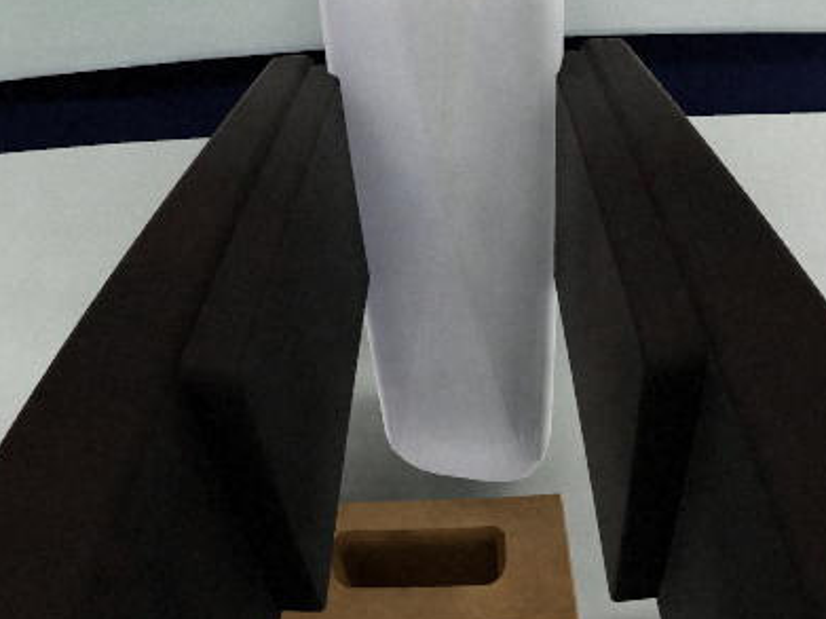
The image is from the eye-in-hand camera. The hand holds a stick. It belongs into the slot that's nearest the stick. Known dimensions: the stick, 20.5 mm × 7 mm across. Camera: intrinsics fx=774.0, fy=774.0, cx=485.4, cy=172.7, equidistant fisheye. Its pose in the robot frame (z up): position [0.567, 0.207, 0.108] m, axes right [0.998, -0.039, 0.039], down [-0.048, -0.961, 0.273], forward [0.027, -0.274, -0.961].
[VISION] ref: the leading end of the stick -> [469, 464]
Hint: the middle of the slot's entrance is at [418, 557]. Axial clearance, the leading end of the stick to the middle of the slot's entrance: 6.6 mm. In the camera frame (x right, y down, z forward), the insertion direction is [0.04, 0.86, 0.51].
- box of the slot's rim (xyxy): [332, 526, 506, 588]
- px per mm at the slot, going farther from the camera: 6.4
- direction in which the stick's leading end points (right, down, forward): [0.03, 0.85, 0.53]
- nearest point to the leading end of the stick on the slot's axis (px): [412, 530]
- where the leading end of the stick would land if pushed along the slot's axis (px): [471, 493]

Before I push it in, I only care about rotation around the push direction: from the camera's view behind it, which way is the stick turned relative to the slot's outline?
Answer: Clockwise

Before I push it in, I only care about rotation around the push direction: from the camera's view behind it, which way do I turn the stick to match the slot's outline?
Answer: Counterclockwise

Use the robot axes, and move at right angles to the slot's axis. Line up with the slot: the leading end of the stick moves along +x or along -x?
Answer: -x

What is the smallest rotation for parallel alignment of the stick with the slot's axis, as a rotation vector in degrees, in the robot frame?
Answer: [-1, 0, 0]

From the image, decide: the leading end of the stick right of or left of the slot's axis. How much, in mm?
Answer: 8.2 mm right

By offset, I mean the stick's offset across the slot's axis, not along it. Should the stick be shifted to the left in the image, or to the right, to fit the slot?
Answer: It should be shifted to the left.

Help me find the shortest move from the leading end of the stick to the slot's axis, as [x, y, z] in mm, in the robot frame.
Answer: [-7.2, -2.6, 9.8]

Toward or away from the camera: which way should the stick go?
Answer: Toward the camera

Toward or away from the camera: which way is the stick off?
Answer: Away from the camera

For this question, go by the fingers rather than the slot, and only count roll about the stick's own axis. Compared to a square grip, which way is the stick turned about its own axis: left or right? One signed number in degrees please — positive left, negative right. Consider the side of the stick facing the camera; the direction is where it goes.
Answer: 13

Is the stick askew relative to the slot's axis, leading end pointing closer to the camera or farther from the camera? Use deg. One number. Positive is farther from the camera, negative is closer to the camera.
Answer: 1
